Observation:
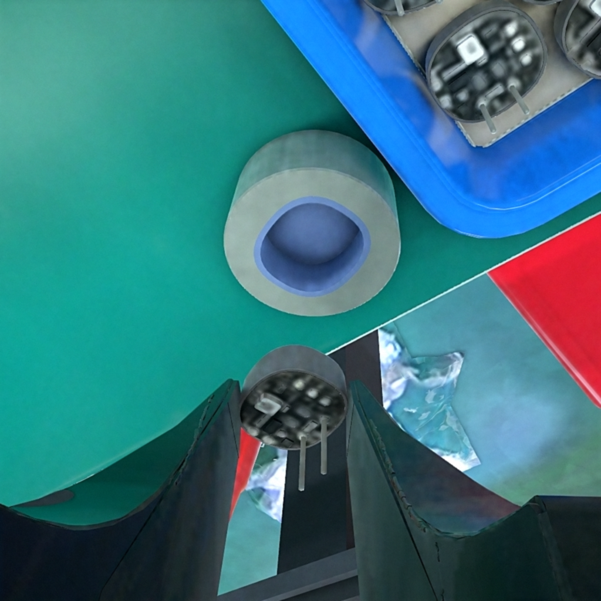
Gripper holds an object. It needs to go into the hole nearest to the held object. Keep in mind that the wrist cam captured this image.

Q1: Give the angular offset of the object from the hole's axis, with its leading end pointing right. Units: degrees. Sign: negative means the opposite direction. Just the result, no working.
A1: -1
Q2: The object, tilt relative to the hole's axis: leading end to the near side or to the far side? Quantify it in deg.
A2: 3° to the far side
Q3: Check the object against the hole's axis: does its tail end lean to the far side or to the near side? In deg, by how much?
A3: 3° to the near side
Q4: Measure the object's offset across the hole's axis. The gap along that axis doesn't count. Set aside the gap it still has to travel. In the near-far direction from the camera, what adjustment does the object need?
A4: Move it nearer the camera.
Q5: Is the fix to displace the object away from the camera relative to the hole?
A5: No
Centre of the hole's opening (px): (311, 249)
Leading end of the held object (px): (293, 382)
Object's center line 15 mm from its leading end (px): (290, 426)
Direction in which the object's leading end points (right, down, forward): [0.04, -0.58, 0.81]
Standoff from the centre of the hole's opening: 33 mm
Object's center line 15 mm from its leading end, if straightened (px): (289, 428)
